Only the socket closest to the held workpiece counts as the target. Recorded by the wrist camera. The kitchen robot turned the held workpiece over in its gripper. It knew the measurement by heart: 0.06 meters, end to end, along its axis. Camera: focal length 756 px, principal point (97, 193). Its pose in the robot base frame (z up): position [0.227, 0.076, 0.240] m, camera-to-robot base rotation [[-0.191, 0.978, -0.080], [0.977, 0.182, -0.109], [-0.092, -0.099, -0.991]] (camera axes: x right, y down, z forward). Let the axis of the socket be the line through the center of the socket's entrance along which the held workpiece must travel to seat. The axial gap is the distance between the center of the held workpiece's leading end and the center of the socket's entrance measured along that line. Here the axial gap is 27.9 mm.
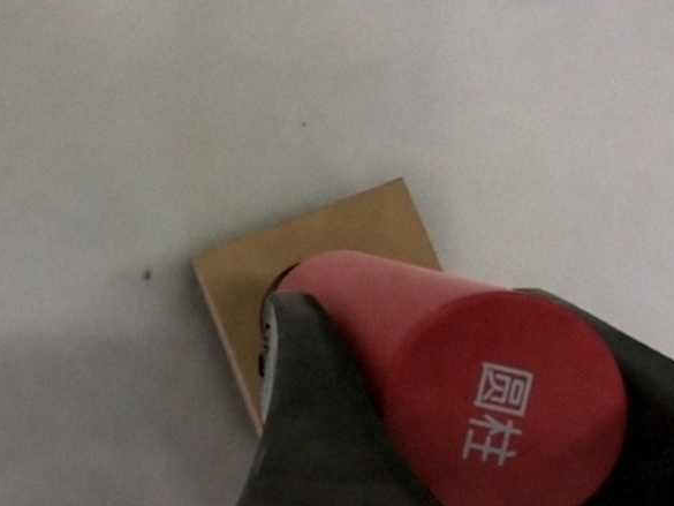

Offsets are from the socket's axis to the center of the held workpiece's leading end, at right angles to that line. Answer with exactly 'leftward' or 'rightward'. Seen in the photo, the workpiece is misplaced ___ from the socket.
leftward
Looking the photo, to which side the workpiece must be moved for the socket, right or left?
Right
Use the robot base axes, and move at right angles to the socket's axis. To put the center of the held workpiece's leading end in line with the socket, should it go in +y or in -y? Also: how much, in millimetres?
+y, 3 mm
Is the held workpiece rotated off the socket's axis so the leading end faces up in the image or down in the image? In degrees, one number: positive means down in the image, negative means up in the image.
-7
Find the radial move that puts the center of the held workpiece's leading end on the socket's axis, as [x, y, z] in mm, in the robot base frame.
[1.2, 2.7, 0.0]
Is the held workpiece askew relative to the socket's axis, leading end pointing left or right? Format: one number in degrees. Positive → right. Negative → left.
-4
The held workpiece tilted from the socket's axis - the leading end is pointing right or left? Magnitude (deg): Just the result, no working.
left, 4°
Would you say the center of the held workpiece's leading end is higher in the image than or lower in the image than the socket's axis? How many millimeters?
higher, 2 mm
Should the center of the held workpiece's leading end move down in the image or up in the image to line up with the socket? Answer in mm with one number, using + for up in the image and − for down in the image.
-2
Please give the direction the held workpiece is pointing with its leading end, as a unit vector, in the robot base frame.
[-0.10, -0.08, -0.99]
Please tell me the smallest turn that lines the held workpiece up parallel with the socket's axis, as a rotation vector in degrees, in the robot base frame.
[5, -6, 0]
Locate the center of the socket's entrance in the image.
(325, 321)
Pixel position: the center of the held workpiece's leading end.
(342, 322)
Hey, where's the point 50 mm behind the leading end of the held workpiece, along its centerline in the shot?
(454, 392)
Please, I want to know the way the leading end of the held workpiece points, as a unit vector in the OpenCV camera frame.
[0.03, -0.02, 1.00]
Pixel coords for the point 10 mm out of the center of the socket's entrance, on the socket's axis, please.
(334, 324)
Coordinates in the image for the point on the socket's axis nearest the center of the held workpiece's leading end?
(354, 331)
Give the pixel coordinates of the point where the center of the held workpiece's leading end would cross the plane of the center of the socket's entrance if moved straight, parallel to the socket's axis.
(314, 313)
